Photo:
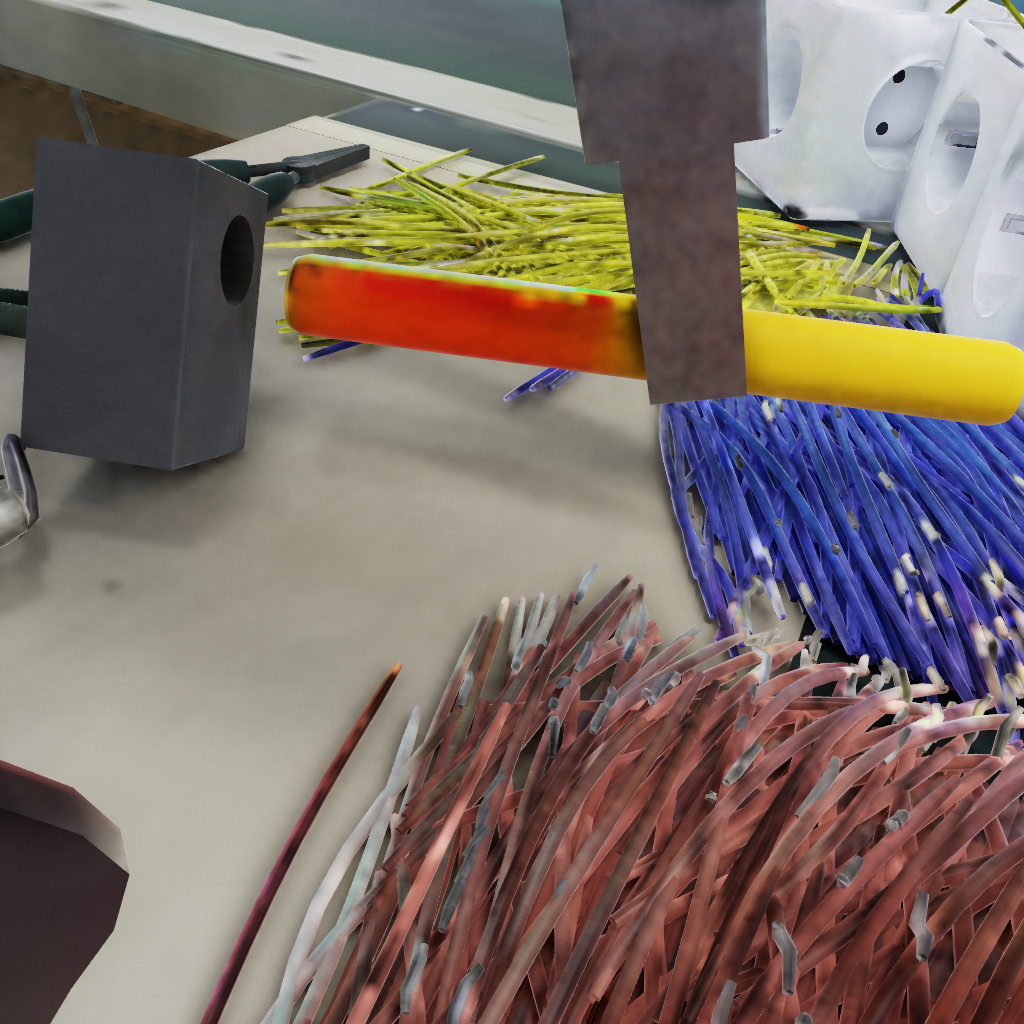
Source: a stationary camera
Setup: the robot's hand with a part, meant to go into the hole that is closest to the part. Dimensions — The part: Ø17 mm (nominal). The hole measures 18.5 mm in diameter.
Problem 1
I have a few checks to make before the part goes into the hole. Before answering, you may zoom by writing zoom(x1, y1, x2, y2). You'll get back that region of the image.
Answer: zoom(80, 90, 590, 600)
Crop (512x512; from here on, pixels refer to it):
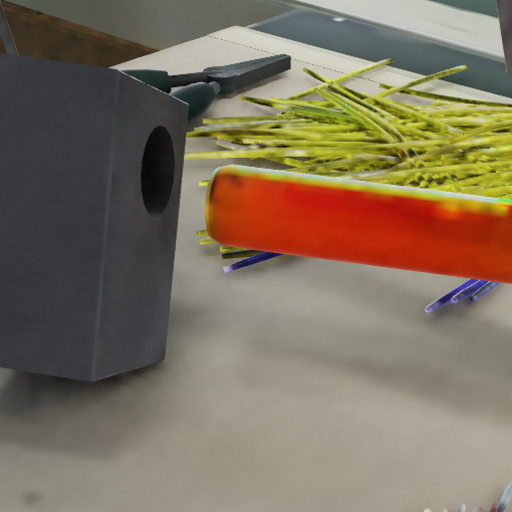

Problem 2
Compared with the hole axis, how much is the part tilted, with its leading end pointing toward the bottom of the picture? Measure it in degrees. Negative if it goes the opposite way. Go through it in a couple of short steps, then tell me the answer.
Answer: Leading end at (216, 204)
50 mm back along its center line: (449, 234)
If it were straight, that would be at (449, 238)
The difference has a component of 4.0 px toward the top of the picture
At about 4.87 px/mm, that's 4.0 / 4.87 = 0.8 mm
Its back end leans asin(0.8 / 50) = 1° that way, so its leading end points toward the bottom of the picture
Answer: 1

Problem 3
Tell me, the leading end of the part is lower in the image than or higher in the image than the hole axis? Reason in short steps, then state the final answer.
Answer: Leading end at (216, 204), hole at (158, 171)
Gap along the axis ≈ 11.9 mm
Pushed straight in, it lands at (162, 196)
Its miss has a component of 23.4 px toward the bottom of the picture
Scale that way ≈ 4.85 px/mm
Offset = 23.4 / 4.85 = 4.8 mm
Answer: lower

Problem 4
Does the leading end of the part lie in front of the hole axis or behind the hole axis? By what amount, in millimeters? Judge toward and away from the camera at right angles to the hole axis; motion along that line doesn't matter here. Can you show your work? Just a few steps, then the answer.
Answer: Leading end at (216, 204), hole at (158, 171)
Gap along the axis ≈ 11.9 mm
Pushed straight in, it lands at (162, 196)
Its miss has a component of 6.1 px away from the viewer
Scale that way ≈ 1.75 px/mm
Offset = 6.1 / 1.75 = 3.5 mm
Answer: 3.5 mm behind
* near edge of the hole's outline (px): (141, 168)
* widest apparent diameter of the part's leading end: 77 px
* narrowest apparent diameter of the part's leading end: 24 px
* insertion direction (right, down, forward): [-0.99, -0.16, 0.06]
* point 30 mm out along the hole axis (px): (299, 192)
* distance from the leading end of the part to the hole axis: 5.9 mm
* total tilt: 1 degree
